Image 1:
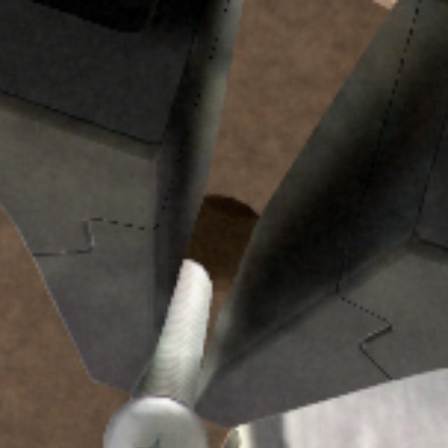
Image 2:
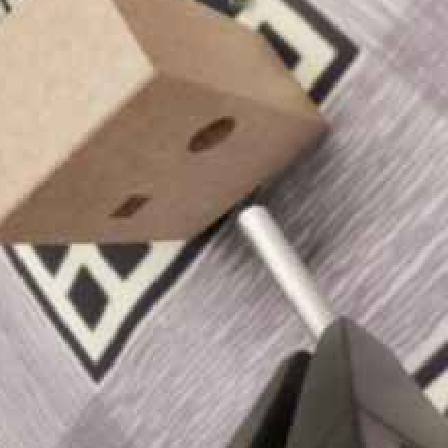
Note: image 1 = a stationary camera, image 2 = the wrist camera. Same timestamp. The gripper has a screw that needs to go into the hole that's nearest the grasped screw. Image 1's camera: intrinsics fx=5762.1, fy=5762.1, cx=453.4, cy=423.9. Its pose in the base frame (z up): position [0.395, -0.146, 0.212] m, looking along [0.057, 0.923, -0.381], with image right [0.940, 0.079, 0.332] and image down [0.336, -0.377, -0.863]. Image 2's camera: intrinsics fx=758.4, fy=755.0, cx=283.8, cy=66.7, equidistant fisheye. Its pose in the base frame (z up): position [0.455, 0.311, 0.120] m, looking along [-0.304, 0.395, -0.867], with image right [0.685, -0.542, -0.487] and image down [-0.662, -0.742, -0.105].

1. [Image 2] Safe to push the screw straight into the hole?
No. Swing the screw's rear end 6° away from the camera, pivoting on its leading end. Move the screw 2.1 mm right. Then guide it straight in.
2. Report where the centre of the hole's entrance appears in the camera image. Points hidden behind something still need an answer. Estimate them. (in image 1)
[218, 243]
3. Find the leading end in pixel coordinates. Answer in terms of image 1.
[182, 285]
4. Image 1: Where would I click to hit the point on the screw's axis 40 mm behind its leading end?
[159, 421]
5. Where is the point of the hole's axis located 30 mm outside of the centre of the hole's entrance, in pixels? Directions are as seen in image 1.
[179, 360]
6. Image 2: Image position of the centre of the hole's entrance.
[212, 135]
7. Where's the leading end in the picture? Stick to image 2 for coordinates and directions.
[248, 212]
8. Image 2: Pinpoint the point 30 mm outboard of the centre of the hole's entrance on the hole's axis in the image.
[308, 279]
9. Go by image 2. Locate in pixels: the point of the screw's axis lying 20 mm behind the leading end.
[314, 310]
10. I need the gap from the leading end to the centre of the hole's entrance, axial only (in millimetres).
15.1 mm
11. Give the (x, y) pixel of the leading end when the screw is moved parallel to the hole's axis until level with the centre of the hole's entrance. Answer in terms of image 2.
[202, 141]
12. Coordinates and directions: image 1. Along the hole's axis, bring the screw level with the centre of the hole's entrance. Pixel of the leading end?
[202, 228]
